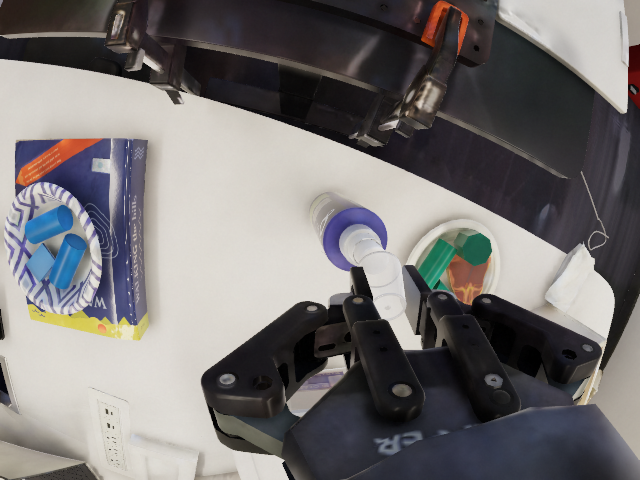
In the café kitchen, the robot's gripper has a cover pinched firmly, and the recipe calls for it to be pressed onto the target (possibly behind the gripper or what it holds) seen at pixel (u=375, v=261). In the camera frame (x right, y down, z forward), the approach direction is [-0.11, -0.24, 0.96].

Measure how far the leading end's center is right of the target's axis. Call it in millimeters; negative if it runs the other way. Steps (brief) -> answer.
Leading end at (378, 269), target at (375, 261)
Gap along the axis ≈ 13.1 mm
Pushed straight on, it lands at (372, 262)
Its miss has a component of 2.8 px left
Scale that way ≈ 1.6 px/mm
Offset = 2.8 / 1.6 = 1.7 mm
So: -1.7
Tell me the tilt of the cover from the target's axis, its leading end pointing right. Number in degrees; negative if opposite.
6
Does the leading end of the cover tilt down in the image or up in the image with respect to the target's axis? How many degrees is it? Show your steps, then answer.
Leading end at (378, 269)
30 mm back along its center line: (387, 306)
If it were straight, that would be at (396, 289)
The difference has a component of 17.2 px down in the image
At about 1.88 px/mm, that's 17.2 / 1.88 = 9.1 mm
Its back end leans asin(9.1 / 30) = 18° that way, so its leading end points up in the image
So: up, 18°
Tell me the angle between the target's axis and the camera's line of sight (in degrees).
24°
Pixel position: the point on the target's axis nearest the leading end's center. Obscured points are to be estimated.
(381, 268)
